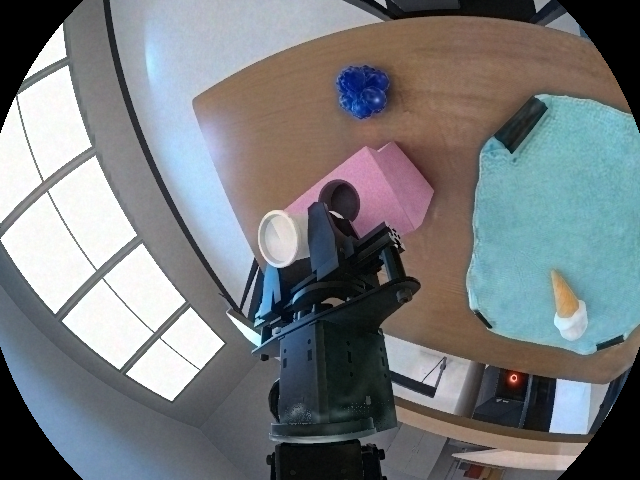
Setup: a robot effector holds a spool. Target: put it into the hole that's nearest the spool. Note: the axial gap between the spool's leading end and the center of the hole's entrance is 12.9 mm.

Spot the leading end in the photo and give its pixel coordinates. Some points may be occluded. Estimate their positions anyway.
[329, 233]

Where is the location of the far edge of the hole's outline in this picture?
[320, 207]

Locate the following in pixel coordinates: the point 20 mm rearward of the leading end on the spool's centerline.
[311, 235]

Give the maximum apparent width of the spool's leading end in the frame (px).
44

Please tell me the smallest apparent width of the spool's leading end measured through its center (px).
37

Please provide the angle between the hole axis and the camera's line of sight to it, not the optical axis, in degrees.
28.8

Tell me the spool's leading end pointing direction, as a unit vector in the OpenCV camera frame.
[0.58, -0.08, 0.81]

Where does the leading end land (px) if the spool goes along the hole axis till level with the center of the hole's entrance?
[338, 230]

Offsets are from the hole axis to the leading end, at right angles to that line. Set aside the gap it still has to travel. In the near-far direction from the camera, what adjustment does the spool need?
Move it nearer the camera.

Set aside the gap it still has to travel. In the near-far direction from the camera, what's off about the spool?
It's too far from the camera.

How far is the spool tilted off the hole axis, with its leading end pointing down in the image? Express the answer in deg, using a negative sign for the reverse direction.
6.2

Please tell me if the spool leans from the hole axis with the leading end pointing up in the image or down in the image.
Down
